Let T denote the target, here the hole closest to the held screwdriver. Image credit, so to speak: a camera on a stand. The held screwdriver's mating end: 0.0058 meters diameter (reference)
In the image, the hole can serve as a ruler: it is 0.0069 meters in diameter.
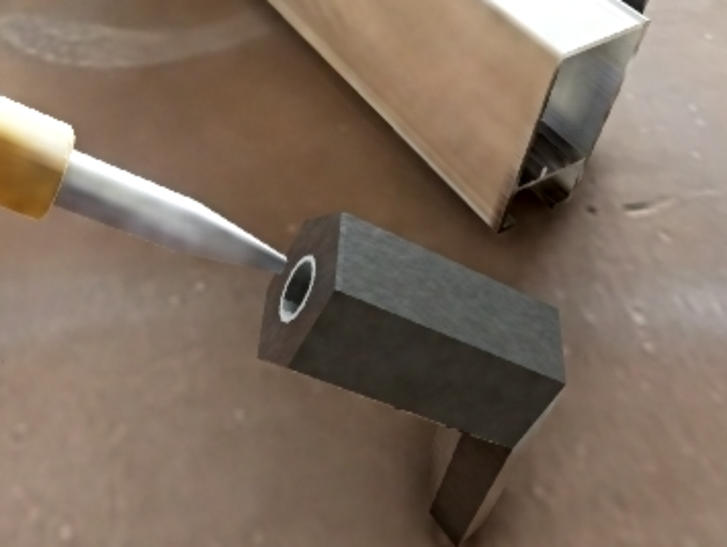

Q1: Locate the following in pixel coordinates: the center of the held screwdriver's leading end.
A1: [282, 265]
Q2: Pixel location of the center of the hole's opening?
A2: [297, 288]
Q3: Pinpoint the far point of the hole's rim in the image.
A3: [287, 284]
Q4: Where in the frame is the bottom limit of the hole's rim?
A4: [285, 317]
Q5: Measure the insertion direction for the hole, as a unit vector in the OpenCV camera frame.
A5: [0.88, 0.33, 0.34]
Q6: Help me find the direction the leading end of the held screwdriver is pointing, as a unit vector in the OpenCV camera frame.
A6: [0.86, 0.31, 0.41]
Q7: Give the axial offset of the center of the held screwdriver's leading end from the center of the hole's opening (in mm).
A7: 2.3
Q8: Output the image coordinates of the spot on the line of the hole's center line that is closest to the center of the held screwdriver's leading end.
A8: [278, 281]
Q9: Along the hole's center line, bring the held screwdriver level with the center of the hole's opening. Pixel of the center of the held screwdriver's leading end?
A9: [300, 273]
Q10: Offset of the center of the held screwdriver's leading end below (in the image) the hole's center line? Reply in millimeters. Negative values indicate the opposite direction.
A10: -1.8
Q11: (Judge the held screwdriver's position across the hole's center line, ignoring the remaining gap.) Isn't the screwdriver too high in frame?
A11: Yes
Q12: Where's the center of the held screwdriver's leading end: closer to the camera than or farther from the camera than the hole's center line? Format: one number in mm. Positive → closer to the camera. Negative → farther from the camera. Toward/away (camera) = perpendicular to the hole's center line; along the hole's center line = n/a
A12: -0.9
